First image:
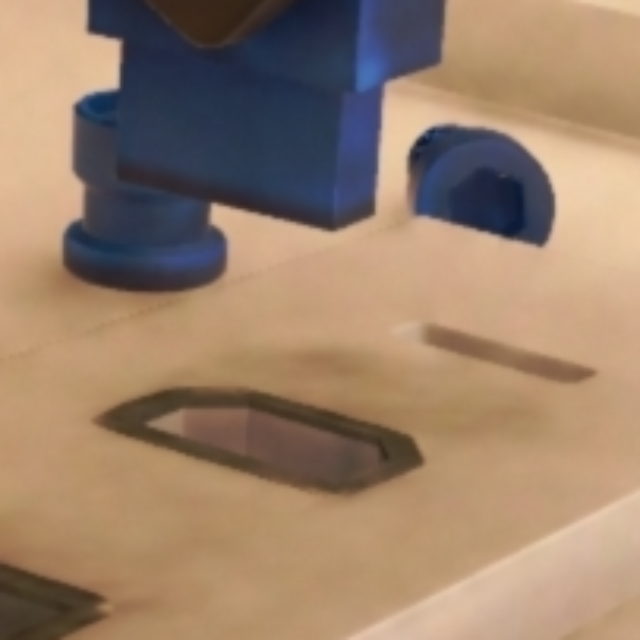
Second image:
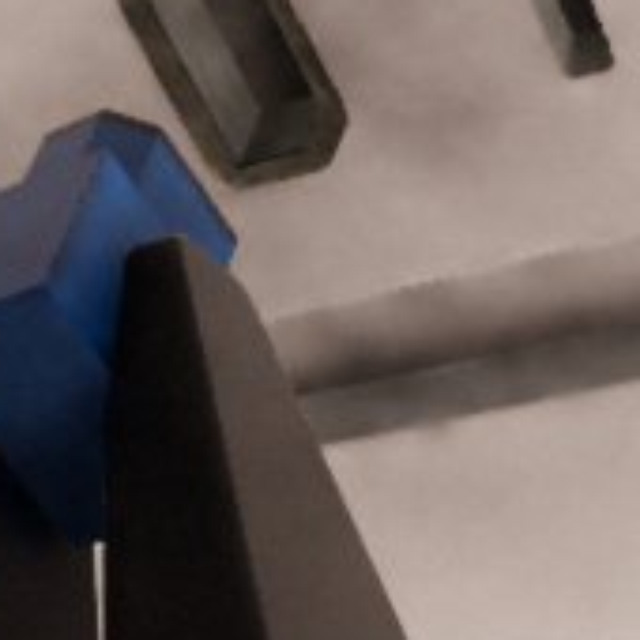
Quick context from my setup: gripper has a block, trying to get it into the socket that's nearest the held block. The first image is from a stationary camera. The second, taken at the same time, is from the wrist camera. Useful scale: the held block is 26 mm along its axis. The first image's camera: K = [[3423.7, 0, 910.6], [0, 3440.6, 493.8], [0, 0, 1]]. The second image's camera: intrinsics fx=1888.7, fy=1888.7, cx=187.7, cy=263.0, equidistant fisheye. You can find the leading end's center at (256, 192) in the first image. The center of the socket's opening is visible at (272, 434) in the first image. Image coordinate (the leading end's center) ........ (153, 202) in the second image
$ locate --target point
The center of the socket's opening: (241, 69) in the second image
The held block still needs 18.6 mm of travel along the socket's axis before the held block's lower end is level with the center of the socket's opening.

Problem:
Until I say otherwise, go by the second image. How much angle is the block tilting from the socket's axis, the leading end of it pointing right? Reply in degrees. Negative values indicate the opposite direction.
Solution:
-0.8
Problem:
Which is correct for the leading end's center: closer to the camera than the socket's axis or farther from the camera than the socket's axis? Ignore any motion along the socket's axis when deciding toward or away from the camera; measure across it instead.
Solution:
farther
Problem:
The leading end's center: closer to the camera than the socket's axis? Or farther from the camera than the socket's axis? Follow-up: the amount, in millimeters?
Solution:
2 mm farther
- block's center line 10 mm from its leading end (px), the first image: (265, 52)
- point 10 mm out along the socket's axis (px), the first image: (278, 302)
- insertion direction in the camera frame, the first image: [-0.11, 0.93, 0.35]
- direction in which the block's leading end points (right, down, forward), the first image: [-0.12, 0.93, 0.34]
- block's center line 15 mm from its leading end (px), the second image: (101, 325)
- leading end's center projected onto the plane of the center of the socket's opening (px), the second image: (210, 75)
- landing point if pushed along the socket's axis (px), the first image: (245, 443)
